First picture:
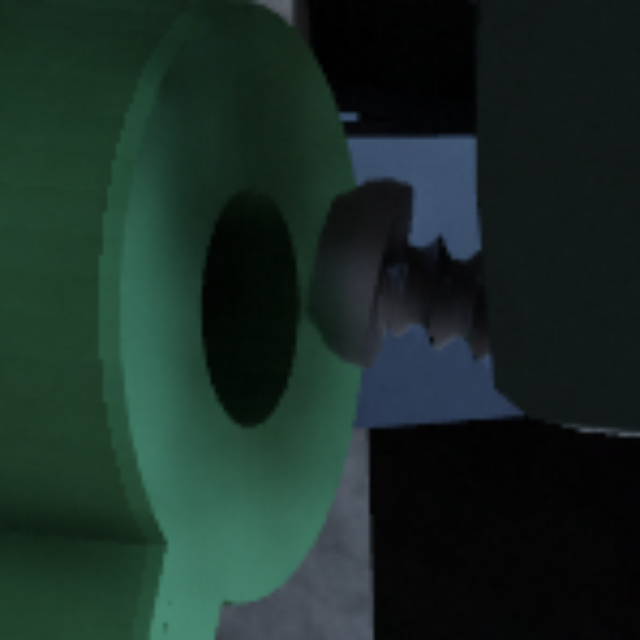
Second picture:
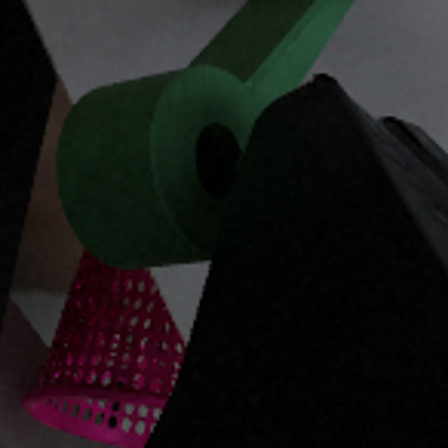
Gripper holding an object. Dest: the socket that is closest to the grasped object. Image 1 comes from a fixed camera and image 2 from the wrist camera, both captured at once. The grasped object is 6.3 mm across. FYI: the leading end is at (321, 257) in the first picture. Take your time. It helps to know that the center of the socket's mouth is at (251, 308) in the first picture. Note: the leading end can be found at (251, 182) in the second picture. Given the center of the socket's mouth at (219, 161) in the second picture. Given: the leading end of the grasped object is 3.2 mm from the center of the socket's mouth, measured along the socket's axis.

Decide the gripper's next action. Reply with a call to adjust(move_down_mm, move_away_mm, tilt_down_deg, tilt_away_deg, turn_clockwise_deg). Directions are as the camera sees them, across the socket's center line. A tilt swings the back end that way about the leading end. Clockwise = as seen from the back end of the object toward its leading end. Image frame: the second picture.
adjust(-2.7, -0.4, 18, 5, 0)
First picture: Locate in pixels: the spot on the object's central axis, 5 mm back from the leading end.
(471, 302)
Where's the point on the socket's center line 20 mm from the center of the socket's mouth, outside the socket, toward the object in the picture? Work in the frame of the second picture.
(384, 134)
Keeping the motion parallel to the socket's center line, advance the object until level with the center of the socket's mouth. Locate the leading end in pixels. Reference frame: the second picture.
(226, 186)
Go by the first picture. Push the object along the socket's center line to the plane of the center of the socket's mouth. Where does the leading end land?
(228, 248)
